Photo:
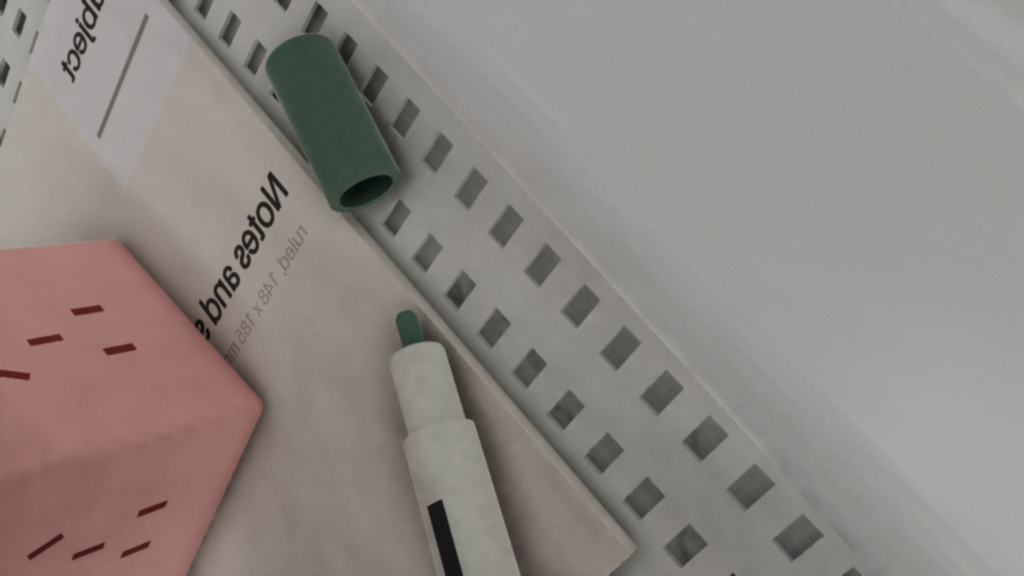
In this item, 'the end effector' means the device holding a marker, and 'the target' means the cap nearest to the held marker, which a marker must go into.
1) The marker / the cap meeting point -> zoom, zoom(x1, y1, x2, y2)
zoom(200, 150, 570, 520)
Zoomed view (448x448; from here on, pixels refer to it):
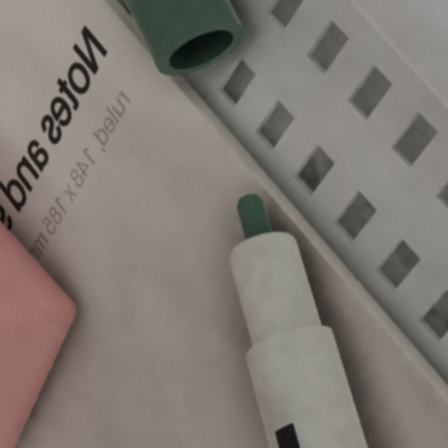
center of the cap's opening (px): (201, 49)
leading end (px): (247, 196)
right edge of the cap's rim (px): (233, 34)
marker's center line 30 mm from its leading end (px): (302, 391)
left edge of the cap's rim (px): (169, 65)
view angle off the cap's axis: 67.4 degrees
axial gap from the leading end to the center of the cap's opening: 21.5 mm
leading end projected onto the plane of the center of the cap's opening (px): (186, 71)
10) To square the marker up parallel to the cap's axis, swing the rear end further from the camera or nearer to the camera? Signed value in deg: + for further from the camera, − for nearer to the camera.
11.2
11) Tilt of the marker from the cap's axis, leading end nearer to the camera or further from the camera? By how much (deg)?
further, 11.2 degrees
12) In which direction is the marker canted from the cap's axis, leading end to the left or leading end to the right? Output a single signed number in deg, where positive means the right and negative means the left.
9.1
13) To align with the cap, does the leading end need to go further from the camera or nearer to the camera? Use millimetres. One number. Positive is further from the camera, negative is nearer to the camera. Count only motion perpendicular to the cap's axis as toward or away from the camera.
-5.1
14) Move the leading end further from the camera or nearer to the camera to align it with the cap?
nearer
